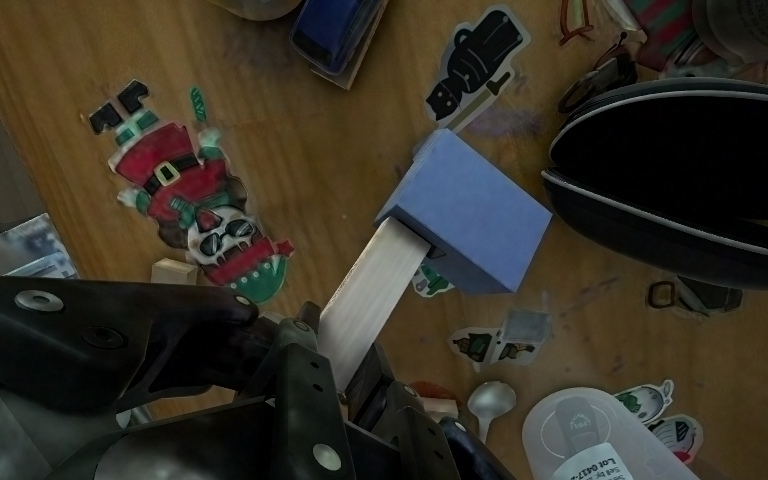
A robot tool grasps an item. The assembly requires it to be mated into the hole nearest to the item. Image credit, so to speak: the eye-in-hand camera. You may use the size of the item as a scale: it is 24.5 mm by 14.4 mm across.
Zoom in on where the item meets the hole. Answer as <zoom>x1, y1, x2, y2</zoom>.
<zoom>270, 160, 500, 390</zoom>
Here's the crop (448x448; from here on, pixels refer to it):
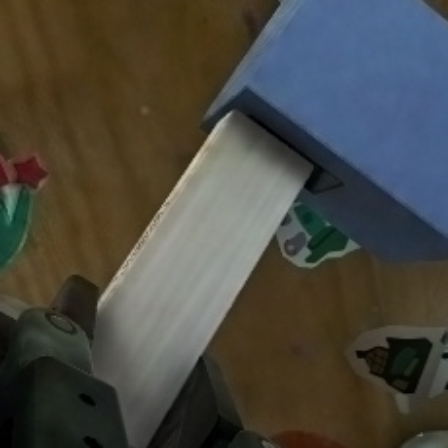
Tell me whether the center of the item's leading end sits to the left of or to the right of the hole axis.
left
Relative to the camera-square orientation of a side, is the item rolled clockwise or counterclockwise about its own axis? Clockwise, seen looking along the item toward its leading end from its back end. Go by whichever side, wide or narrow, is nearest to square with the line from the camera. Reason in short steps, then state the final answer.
Across its leading end, its midline runs from (226, 114) to (304, 170)
Square to the camera, that would run from (224, 116) to (307, 168)
So it's rolled about 10° clockwise
=> clockwise
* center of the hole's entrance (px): (284, 156)
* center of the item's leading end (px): (265, 142)
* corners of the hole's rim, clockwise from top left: (230, 132), (253, 117), (341, 182), (311, 192)
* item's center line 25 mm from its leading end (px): (213, 225)
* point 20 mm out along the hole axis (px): (244, 220)
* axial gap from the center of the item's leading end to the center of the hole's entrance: 1.3 mm
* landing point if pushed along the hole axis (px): (268, 138)
